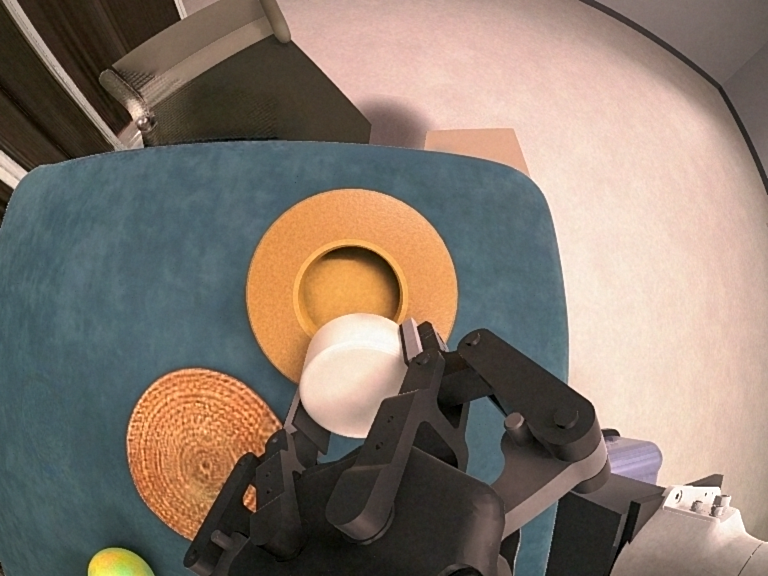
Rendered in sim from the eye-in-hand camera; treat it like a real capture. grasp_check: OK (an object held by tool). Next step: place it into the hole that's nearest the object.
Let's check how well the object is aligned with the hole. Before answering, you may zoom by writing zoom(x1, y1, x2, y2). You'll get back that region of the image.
zoom(120, 160, 490, 530)
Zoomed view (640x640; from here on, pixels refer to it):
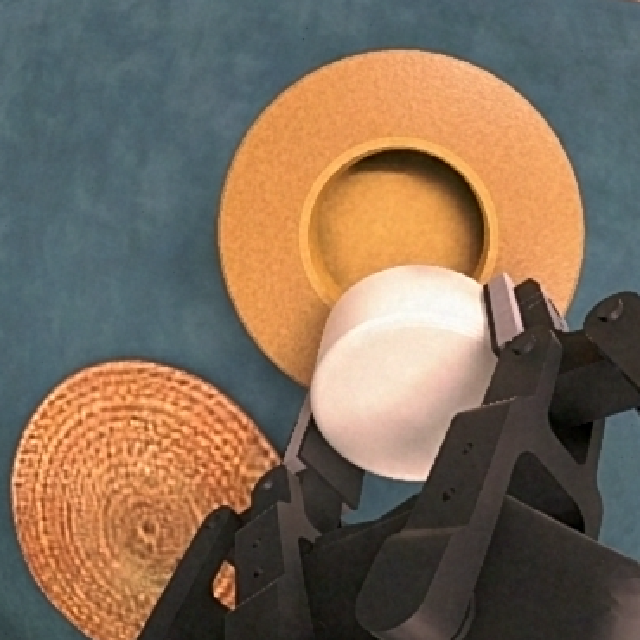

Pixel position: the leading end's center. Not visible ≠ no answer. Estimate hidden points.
(417, 350)

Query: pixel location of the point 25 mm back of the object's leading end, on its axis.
(418, 405)

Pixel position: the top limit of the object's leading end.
(416, 264)

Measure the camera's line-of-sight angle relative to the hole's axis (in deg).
6°

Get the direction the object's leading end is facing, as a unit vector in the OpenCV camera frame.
[-0.06, -0.37, 0.93]

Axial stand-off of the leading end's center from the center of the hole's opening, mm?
Can't tell exactly when looking along the axis: probably 9 to 27 mm. A look from the side would help.

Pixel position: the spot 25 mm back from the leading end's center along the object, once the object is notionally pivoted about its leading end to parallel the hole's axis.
(416, 379)

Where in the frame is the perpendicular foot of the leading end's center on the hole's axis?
(395, 243)

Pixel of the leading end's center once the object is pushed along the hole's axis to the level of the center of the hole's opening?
(418, 336)

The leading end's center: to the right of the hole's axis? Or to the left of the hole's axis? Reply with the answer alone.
Right

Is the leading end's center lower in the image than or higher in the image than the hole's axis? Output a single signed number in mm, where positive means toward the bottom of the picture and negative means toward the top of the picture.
30.7

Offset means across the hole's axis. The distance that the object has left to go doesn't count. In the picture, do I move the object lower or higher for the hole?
Move it higher in the picture.

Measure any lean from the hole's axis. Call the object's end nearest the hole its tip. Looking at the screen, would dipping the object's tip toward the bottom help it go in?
Yes

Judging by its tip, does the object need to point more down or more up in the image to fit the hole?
down

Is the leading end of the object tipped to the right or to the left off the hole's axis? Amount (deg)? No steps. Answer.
Left, 1°
